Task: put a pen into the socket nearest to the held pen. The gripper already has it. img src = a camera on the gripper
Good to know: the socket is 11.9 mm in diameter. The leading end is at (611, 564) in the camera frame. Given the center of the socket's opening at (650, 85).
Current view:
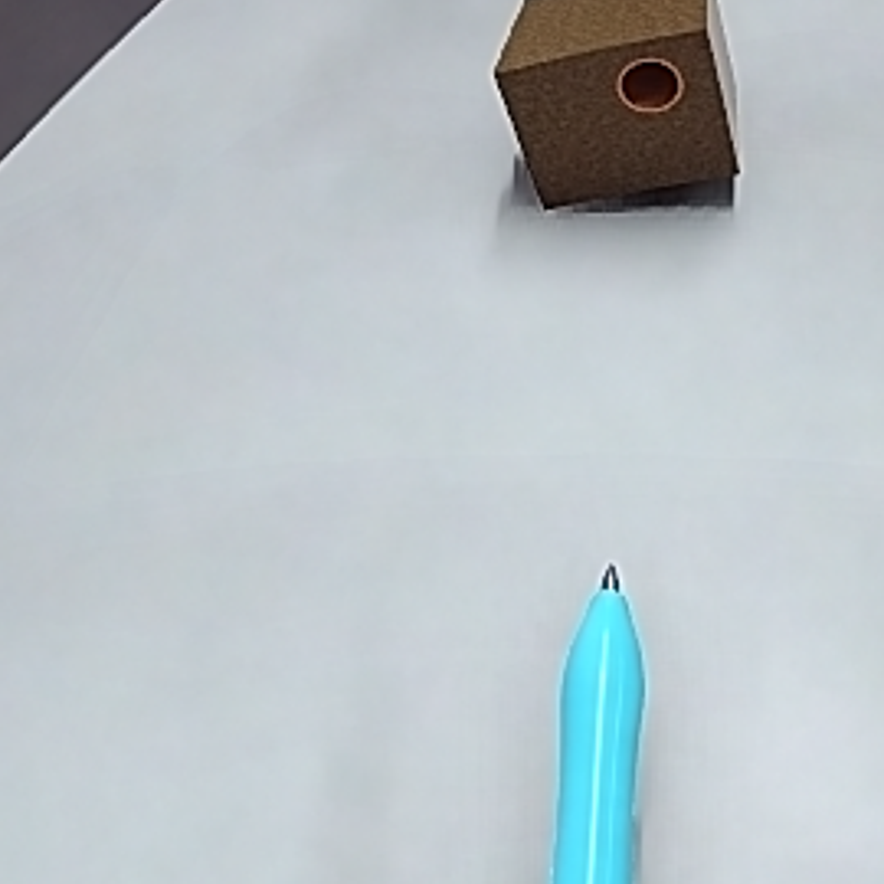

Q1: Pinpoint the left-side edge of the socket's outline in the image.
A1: (621, 83)
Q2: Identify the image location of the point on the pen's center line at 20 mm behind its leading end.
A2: (601, 713)
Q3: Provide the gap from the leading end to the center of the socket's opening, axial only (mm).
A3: 142.8
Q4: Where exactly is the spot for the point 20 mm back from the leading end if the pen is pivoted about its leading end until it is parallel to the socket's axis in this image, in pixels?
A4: (603, 701)
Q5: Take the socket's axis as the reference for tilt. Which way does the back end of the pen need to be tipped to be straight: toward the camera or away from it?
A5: The back end needs to be tipped toward the camera.
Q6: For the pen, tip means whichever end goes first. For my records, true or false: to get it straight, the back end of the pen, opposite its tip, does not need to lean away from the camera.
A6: True
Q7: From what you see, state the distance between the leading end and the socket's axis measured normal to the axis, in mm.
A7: 0.5
